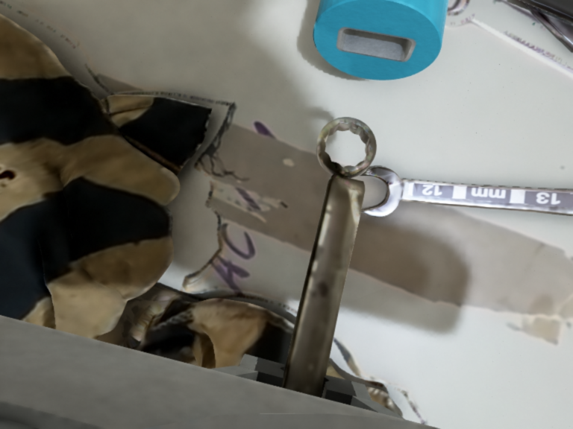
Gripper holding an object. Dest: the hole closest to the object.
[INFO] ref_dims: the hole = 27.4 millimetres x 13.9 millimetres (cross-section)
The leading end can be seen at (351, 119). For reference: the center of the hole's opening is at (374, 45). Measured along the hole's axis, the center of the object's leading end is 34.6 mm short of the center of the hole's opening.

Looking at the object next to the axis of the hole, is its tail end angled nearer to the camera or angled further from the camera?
Further

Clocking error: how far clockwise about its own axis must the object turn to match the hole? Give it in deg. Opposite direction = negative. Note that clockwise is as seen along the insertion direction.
-1.6

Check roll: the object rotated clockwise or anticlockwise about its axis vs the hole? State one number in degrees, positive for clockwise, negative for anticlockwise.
+1.6

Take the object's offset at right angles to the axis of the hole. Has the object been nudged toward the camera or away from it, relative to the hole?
Toward it

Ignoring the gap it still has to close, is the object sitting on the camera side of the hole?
Yes

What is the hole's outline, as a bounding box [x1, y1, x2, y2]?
[339, 27, 413, 61]

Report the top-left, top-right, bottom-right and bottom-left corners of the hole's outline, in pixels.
(342, 27), (413, 40), (404, 61), (339, 49)

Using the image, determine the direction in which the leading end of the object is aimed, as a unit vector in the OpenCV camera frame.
[0.22, -0.97, 0.14]

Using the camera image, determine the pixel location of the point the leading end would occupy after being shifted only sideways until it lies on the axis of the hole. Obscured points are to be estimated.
(359, 123)

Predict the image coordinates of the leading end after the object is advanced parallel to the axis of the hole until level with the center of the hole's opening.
(367, 40)

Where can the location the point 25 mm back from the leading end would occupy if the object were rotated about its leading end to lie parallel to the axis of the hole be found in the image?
(338, 181)
